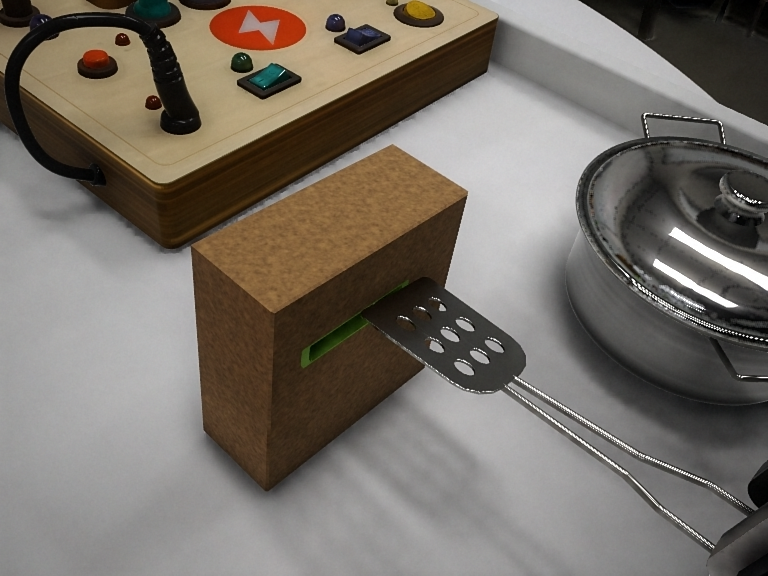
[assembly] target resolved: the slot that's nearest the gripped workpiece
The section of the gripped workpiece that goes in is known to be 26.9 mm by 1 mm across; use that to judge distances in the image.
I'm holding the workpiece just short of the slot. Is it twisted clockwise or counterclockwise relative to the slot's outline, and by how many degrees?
Clockwise, 8 degrees.
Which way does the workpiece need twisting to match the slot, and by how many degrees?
Counterclockwise, 8°
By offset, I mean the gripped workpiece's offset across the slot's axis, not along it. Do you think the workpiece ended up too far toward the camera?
No
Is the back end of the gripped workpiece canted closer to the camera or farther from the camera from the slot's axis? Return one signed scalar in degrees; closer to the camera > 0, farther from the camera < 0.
0
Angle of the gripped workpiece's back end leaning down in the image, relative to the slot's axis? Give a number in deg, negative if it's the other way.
-1
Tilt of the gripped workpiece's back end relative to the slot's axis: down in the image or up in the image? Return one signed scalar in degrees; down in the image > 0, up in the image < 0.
-1
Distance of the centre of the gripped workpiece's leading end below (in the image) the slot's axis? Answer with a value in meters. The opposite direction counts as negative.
-0.0109
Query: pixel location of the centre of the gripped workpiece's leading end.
(392, 293)
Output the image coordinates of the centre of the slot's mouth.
(357, 322)
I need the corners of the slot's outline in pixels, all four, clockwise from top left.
(309, 346), (402, 284), (399, 301), (308, 363)
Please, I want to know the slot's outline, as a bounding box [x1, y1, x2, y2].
[308, 284, 402, 363]
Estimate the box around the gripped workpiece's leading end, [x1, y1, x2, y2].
[357, 274, 425, 314]
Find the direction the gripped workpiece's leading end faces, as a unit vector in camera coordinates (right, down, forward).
[-0.73, -0.53, 0.43]
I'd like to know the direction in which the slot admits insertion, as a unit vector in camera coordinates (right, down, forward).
[-0.73, -0.54, 0.43]
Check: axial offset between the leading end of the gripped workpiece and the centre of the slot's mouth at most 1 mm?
Yes
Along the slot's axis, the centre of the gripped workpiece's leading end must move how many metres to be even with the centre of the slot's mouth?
0.0004 m
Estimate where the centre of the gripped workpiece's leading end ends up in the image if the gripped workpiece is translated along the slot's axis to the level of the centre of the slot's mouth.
(391, 292)
